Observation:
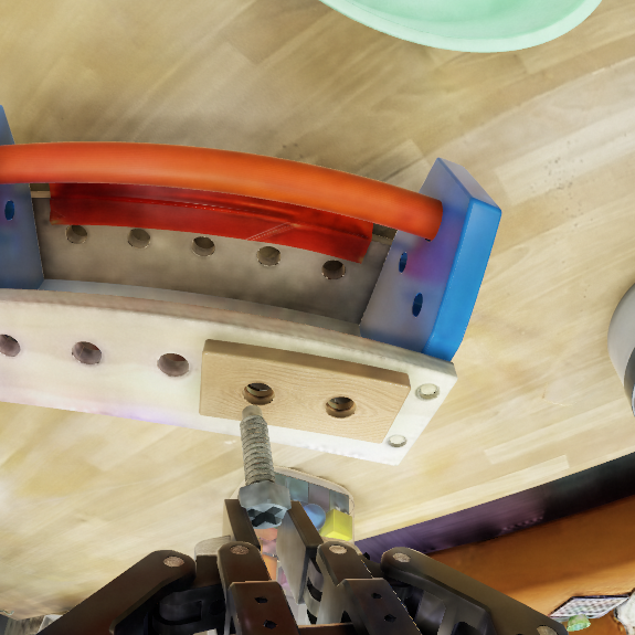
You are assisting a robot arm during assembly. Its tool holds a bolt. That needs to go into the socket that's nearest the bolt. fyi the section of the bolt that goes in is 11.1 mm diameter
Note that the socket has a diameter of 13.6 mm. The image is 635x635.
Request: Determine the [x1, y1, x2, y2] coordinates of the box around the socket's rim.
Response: [242, 383, 274, 405]

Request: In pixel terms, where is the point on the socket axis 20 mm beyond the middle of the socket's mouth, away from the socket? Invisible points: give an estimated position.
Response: [255, 430]

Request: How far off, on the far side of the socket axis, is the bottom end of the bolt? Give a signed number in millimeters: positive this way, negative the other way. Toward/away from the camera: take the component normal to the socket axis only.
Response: +1

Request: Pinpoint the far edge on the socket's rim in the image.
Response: [257, 405]

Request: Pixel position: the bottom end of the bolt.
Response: [251, 411]

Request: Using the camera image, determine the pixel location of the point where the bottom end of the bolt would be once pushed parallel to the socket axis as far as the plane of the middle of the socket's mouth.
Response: [253, 395]

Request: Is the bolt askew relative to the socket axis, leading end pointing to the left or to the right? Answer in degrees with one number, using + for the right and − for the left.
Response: -10

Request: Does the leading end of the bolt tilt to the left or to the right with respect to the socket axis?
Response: left

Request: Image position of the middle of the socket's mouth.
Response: [258, 394]

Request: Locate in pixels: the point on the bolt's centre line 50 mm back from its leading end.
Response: [263, 515]

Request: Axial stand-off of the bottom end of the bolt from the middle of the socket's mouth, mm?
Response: 9 mm
